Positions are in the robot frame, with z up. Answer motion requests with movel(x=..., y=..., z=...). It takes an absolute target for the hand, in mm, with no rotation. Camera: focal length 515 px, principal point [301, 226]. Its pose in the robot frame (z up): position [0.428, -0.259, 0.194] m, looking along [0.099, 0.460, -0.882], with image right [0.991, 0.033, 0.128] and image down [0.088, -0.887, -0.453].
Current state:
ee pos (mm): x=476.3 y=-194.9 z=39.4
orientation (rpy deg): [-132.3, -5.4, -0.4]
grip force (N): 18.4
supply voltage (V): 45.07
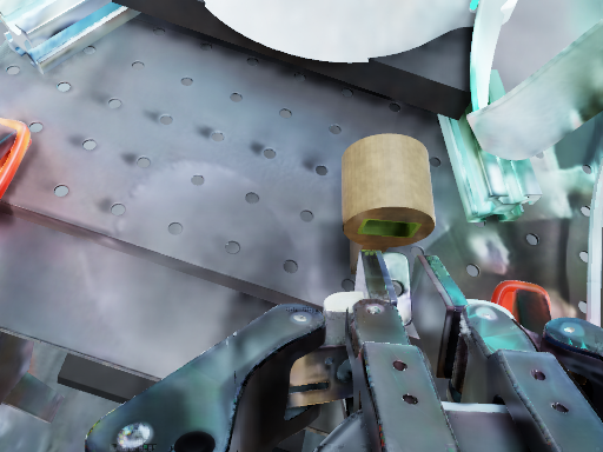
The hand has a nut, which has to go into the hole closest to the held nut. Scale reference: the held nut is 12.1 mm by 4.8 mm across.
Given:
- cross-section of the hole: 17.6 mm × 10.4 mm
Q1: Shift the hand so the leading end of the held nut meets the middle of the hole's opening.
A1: movel(x=475.5, y=-186.4, z=41.6)
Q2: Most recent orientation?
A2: [-132.3, -5.4, -0.4]
